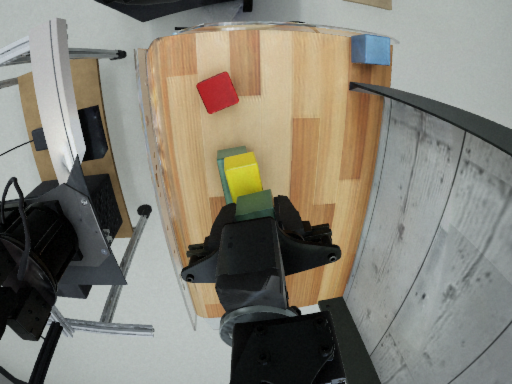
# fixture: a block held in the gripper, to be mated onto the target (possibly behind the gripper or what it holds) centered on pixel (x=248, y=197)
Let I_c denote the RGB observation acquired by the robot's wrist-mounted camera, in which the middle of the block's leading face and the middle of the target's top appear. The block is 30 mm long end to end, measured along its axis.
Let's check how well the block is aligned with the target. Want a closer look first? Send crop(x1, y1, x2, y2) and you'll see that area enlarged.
crop(190, 150, 320, 280)
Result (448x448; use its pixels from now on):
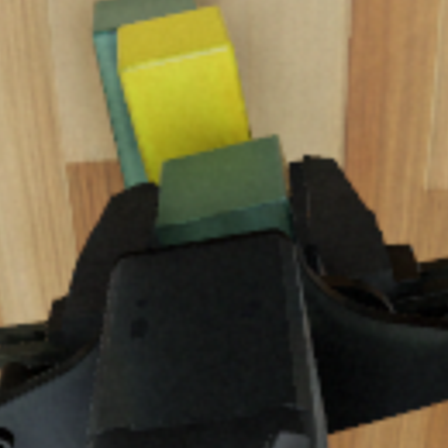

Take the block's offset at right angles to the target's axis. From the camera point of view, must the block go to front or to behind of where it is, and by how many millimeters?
To front, 6.7 mm

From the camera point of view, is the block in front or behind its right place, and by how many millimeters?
Behind, 6.7 mm

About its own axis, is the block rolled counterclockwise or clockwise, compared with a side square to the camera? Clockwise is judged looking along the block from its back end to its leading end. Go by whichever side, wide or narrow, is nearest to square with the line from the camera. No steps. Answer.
counterclockwise

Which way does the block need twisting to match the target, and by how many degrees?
Clockwise, 3°

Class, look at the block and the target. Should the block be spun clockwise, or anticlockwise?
clockwise

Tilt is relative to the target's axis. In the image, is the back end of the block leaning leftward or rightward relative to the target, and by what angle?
Leftward, 6°
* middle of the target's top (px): (200, 163)
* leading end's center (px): (233, 196)
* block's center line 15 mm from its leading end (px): (235, 230)
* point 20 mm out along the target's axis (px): (208, 205)
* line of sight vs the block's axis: 31°
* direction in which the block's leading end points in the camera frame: [-0.01, -0.47, 0.88]
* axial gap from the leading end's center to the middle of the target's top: 0.81 cm
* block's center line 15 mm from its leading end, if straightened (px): (242, 230)
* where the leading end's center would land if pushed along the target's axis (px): (229, 180)
